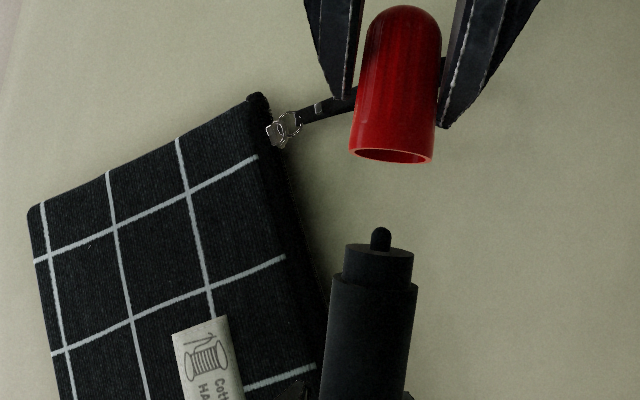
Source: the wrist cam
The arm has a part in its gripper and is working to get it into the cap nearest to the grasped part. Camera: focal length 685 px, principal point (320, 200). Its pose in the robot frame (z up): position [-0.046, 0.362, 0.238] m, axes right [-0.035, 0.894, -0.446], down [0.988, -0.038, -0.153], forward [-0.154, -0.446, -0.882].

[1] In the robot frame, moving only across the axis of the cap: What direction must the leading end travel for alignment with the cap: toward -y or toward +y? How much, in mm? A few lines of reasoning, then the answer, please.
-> Move to the right ≈ -0.3 mm, along [0.10, 0.92, -0.38]
Move away from the viewer ≈ 7.2 mm, along [-0.06, -0.37, -0.93]
y: -0.3 × 0.92 + 7.2 × -0.37 = -2.9 mm
Final answer: 2.9 mm -y

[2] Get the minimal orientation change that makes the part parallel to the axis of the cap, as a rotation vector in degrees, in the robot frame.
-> [-1, -9, 4]

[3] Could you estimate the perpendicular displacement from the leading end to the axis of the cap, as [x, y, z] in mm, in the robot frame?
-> [-0.4, -2.9, -6.5]

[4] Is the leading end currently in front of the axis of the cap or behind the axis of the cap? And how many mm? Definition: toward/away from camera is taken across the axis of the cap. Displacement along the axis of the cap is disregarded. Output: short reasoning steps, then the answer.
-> Leading end at (382, 226), cap at (389, 156)
Gap along the axis ≈ 16.9 mm
Pushed straight in, it lands at (391, 151)
Its miss has a component of 5.3 px toward the viewer
Scale that way ≈ 0.73 px/mm
Offset = 5.3 / 0.73 = 7.3 mm
Final answer: 7.3 mm in front

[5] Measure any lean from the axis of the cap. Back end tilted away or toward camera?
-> away

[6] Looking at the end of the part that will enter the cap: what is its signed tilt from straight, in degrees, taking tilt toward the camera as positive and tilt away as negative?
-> 10°

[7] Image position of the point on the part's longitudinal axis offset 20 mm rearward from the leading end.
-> (371, 315)

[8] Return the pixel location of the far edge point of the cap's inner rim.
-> (389, 161)

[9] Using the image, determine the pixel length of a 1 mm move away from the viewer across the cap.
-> 0.7

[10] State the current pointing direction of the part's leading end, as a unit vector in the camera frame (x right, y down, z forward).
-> [0.12, -0.99, -0.09]
